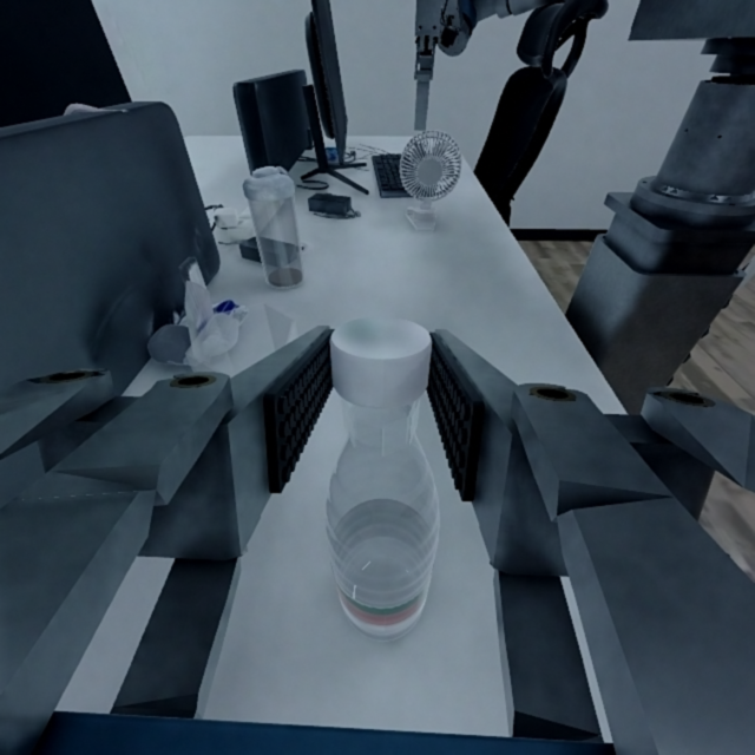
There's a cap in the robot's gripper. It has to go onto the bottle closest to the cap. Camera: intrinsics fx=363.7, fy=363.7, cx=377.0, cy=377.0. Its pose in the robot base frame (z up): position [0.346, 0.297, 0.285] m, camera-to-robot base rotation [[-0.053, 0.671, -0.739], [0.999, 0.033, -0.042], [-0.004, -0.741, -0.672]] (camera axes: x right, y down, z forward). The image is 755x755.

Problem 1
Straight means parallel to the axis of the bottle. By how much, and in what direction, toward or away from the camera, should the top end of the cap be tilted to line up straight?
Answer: 11° toward the camera
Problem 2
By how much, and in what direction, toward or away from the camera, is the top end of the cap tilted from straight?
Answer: 11° away from the camera
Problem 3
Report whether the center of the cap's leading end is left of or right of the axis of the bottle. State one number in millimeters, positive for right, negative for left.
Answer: 0
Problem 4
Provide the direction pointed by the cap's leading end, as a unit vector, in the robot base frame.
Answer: [0.19, -0.01, -0.98]
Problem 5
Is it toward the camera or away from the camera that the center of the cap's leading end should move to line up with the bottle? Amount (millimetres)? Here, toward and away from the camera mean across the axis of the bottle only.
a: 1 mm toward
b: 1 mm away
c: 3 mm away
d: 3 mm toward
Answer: d
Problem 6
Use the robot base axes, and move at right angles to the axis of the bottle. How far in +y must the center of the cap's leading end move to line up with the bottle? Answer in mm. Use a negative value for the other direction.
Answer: 0
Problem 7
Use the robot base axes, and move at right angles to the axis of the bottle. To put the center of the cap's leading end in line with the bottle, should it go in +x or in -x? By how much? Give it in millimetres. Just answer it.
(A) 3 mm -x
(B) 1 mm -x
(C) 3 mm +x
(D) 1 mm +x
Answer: C
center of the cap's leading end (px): (380, 383)
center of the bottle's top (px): (380, 398)
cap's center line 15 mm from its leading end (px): (380, 345)
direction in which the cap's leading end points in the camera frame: [-0.02, 0.86, 0.52]
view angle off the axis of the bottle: 44 degrees
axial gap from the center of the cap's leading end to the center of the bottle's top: 4 mm
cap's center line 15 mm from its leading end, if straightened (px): (380, 349)
